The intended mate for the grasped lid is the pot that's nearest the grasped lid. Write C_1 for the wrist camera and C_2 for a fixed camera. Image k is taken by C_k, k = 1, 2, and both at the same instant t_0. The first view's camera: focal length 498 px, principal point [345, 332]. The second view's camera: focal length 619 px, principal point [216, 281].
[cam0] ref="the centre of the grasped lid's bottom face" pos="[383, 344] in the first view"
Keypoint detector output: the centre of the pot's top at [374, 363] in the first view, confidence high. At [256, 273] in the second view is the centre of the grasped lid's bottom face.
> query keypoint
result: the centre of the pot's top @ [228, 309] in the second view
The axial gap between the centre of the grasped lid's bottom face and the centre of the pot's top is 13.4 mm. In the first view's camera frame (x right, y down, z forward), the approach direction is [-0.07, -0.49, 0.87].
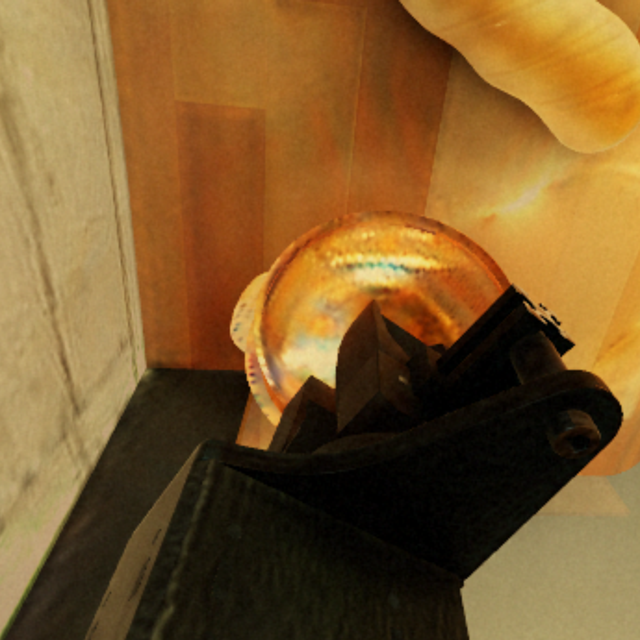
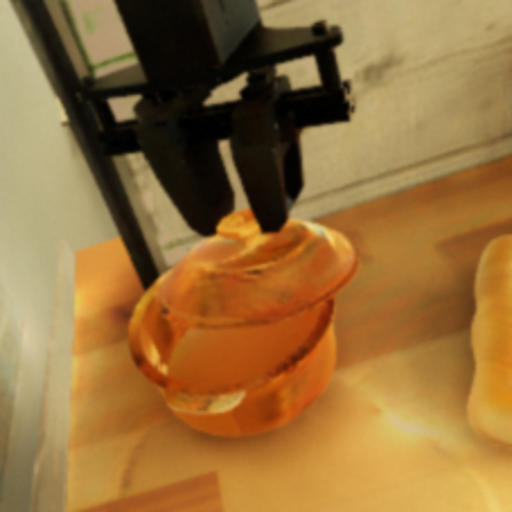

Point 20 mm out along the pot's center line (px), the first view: [381, 397]
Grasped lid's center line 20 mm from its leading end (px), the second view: [244, 229]
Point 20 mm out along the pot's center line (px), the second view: [215, 274]
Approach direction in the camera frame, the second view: [0.27, 0.72, 0.64]
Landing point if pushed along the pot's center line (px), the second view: [263, 296]
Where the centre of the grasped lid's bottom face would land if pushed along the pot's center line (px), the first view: [377, 324]
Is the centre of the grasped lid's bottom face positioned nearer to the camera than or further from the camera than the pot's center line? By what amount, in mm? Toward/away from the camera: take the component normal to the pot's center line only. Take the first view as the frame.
Nearer, 15 mm
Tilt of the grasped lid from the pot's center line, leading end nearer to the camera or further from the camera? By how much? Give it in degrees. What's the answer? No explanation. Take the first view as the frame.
Further, 7.0°
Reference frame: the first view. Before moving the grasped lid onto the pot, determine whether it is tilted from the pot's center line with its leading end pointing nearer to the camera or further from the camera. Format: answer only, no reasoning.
Further
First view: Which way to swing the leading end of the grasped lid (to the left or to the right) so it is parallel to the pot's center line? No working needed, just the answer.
Left
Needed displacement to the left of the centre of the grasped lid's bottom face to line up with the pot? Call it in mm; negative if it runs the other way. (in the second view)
16
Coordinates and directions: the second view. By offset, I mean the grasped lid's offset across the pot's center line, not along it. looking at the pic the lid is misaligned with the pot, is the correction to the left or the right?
to the left
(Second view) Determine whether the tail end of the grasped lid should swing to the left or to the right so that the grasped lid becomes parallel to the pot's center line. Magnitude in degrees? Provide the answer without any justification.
Left, 3.0°
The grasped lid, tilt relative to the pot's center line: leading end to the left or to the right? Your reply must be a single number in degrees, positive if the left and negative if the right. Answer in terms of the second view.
3.0
